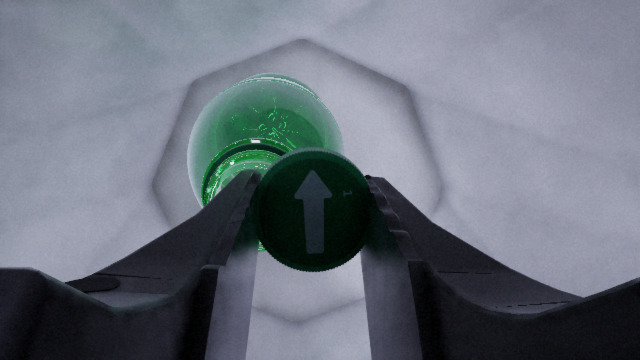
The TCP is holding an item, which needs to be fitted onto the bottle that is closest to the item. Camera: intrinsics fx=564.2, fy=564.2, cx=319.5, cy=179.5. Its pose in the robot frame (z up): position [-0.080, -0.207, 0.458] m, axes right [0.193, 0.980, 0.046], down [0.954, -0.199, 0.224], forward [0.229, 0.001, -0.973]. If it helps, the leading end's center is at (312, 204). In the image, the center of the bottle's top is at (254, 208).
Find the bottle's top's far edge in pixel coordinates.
(251, 253)
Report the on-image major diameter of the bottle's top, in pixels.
94
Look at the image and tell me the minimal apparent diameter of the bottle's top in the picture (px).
89
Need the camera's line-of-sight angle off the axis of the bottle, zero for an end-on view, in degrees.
16
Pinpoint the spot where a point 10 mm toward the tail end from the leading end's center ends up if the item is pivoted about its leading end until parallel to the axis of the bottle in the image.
(314, 215)
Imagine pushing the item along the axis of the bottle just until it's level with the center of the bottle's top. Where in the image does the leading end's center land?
(312, 200)
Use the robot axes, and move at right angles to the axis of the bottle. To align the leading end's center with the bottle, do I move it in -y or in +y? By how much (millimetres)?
15 mm -y
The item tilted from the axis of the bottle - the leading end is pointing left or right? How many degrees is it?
1° right
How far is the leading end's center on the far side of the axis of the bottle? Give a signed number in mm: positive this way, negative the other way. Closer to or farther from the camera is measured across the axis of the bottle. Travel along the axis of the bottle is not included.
-3
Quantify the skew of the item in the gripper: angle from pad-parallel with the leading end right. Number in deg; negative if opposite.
-1
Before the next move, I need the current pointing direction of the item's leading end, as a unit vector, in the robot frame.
[0.11, -0.01, -0.99]
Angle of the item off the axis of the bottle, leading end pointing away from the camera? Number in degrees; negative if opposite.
6
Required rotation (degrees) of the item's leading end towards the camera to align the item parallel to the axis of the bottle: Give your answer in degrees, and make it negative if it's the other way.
6
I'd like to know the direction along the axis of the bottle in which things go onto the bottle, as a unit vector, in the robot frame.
[0.00, 0.00, -1.00]
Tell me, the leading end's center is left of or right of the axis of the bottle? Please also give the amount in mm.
15 mm right
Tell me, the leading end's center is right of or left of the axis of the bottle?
right
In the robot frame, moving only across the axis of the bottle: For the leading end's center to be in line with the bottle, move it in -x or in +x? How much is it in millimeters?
1 mm -x
